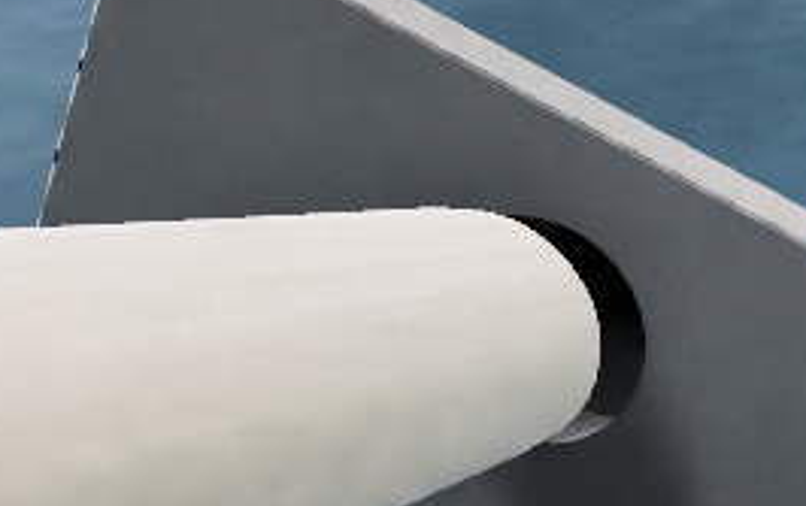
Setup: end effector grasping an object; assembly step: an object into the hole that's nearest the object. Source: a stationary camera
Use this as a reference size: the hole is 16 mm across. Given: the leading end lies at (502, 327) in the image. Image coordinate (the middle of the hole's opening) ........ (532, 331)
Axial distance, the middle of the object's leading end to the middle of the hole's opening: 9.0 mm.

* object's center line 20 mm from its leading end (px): (252, 377)
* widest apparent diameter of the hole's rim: 242 px
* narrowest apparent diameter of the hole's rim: 208 px
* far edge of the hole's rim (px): (424, 348)
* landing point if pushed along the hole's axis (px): (574, 317)
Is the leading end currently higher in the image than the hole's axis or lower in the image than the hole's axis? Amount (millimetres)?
0.5 mm higher
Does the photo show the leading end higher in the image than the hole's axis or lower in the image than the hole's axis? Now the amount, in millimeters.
0.5 mm higher
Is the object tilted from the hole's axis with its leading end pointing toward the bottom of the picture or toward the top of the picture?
up
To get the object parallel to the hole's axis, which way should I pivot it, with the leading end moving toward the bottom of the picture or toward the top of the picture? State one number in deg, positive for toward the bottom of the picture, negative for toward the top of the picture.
1.7
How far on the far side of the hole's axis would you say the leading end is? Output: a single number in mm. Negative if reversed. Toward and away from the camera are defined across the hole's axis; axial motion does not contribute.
-3.2
